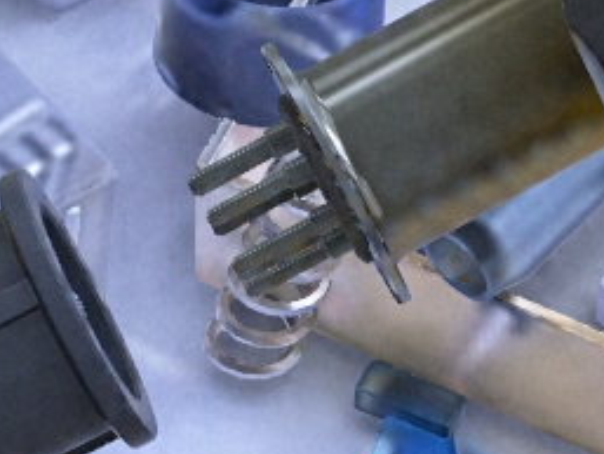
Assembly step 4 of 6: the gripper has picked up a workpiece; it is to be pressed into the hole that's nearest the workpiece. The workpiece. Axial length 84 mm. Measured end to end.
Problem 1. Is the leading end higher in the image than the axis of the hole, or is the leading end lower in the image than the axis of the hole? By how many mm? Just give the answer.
0.0 mm
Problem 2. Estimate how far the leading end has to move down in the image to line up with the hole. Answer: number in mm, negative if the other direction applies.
0.0
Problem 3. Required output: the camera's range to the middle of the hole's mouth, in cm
57.7 cm
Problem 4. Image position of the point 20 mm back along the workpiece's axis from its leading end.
(396, 140)
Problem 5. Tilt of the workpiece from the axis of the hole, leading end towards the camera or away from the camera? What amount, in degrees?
4 degrees towards
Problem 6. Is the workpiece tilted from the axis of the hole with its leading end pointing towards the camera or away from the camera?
towards
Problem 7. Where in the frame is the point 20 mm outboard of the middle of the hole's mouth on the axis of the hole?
(271, 211)
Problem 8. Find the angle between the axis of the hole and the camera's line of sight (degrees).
85
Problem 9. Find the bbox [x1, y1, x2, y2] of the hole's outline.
[40, 205, 138, 399]
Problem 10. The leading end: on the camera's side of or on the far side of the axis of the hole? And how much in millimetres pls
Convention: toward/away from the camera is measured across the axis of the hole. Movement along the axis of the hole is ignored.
Hard to tell from this view: somewhere between 4.0 mm to the camera's side and 7.0 mm to the far side. A closer look or another angle would help.
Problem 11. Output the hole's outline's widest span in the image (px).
215
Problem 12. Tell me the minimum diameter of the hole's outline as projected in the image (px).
20
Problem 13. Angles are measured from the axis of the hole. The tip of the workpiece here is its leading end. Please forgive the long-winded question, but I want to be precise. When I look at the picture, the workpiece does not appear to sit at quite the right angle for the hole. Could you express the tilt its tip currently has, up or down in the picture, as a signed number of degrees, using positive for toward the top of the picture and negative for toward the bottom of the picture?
-2°
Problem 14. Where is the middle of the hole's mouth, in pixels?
(89, 302)
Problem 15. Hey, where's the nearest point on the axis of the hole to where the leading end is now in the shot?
(217, 238)
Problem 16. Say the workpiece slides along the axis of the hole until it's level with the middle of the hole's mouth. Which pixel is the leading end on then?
(89, 302)
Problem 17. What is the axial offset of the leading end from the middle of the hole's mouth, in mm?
14.1
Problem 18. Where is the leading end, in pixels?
(217, 238)
